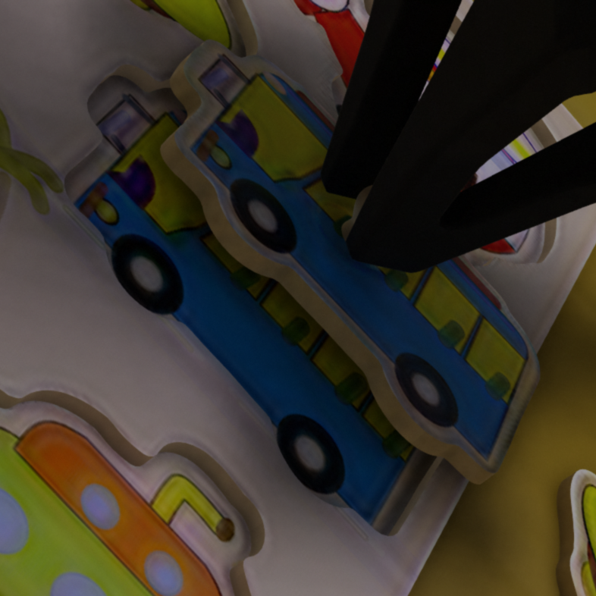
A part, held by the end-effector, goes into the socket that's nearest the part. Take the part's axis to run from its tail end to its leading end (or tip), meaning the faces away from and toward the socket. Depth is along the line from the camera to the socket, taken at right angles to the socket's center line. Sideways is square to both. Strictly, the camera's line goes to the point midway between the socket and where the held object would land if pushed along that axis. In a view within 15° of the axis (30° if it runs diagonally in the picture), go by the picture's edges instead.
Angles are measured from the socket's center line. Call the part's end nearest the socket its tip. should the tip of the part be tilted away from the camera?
yes
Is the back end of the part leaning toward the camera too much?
No
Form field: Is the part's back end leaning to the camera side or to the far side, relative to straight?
The back end leans 6° to the far side.
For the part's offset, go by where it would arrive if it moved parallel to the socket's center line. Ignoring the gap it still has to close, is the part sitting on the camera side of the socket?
No
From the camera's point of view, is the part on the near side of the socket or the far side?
The far side.
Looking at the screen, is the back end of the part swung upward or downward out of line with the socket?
upward
